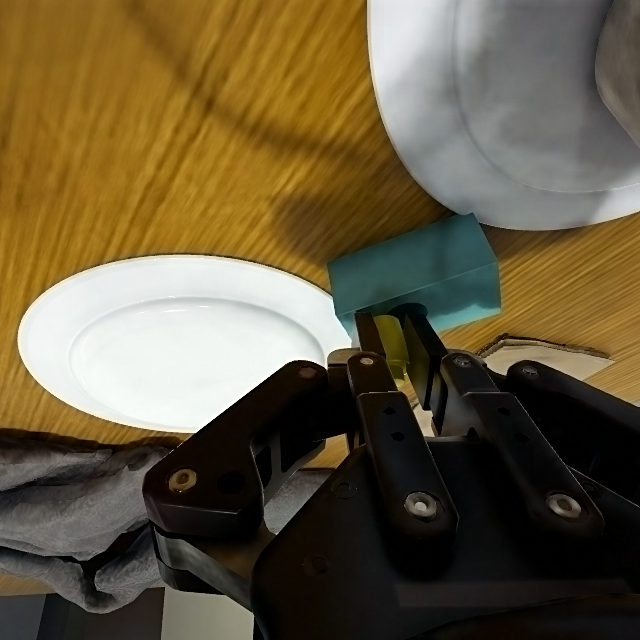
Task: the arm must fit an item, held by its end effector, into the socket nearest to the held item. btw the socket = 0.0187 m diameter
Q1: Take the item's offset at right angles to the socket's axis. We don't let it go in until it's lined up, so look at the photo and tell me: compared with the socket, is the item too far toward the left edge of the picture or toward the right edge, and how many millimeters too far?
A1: Toward the left edge, 10.9 mm
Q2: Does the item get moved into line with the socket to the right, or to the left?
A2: right
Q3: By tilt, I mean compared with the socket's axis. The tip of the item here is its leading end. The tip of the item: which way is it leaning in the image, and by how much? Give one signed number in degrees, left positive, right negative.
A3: -3°
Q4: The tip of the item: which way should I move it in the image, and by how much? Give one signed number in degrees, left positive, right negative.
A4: 3°
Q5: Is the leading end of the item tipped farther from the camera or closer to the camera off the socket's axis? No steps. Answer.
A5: closer
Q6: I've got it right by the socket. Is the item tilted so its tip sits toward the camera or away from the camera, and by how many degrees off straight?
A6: Tip toward the camera, 4°
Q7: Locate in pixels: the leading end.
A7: x=381, y=324
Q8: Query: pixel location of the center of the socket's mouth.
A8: x=405, y=316
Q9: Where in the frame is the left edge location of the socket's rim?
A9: x=384, y=322
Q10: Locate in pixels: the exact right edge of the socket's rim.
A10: x=427, y=310
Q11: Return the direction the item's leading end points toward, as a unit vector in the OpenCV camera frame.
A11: [-0.08, -0.84, 0.53]
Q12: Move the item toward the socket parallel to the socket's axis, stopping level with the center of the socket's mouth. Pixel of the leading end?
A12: x=379, y=319
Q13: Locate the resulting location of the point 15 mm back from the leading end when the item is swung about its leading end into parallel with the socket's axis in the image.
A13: x=388, y=354
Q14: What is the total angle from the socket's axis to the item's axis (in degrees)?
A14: 5°
